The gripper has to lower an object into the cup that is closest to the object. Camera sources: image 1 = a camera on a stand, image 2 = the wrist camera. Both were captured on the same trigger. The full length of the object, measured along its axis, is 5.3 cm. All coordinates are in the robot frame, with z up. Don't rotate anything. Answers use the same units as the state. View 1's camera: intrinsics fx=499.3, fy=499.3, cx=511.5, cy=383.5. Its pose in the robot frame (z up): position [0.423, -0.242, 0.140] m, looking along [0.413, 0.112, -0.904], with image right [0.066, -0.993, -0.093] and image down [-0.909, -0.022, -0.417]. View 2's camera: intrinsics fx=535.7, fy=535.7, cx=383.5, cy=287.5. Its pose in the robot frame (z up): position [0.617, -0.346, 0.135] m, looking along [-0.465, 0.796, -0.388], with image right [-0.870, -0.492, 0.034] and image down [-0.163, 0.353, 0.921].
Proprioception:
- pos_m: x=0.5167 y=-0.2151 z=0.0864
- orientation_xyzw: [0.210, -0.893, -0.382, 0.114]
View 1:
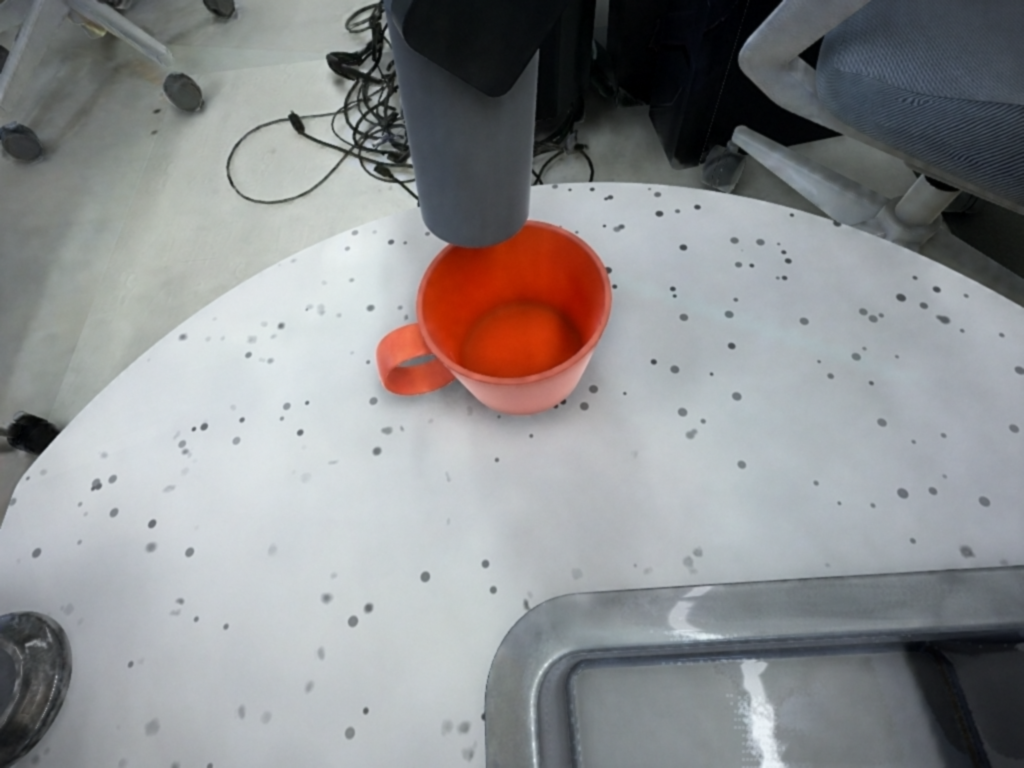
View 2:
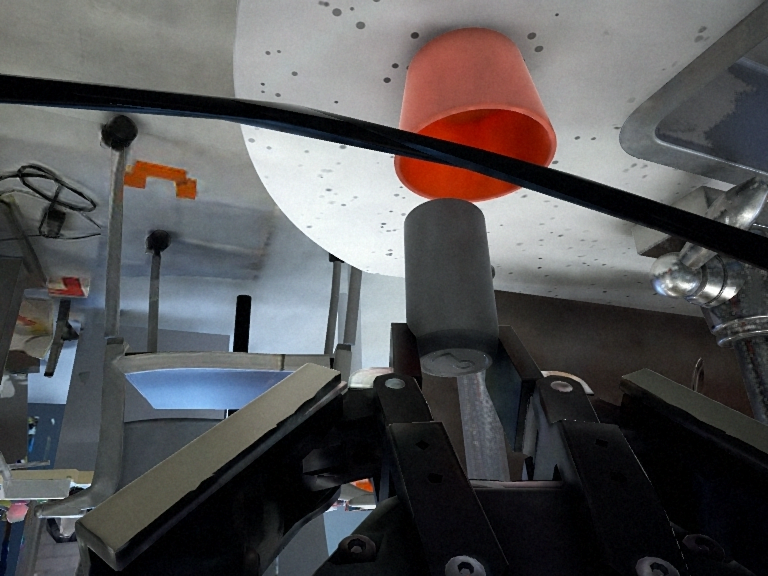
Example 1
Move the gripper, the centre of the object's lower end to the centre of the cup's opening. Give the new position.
x=0.5070 y=-0.2232 z=0.0640
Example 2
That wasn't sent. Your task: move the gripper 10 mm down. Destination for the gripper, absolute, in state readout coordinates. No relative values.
x=0.5167 y=-0.2151 z=0.0764
